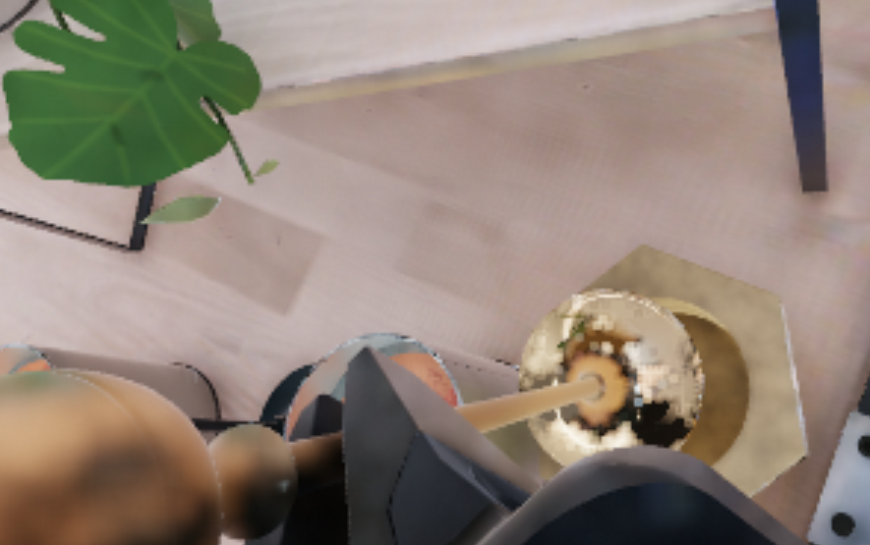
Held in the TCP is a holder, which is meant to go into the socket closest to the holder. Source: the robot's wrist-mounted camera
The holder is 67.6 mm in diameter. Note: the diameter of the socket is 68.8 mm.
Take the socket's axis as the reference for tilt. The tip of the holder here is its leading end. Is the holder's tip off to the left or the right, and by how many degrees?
The left, 5°
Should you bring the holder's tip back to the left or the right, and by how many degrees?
The right, 5°
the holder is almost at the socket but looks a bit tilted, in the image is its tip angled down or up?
its tip is angled up.
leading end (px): [609, 382]
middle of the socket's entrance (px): [656, 387]
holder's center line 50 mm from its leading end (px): [578, 390]
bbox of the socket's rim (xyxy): [571, 298, 749, 483]
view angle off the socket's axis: 13 degrees
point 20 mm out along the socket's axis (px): [644, 382]
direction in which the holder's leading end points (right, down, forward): [0.22, 0.15, 0.96]
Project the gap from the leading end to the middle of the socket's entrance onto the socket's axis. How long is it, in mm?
Can't tell exactly when looking along the axis: probably 10 to 38 mm. A side view would help.
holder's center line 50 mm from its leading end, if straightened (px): [563, 367]
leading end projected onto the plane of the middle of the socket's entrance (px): [620, 385]
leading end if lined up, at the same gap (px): [647, 383]
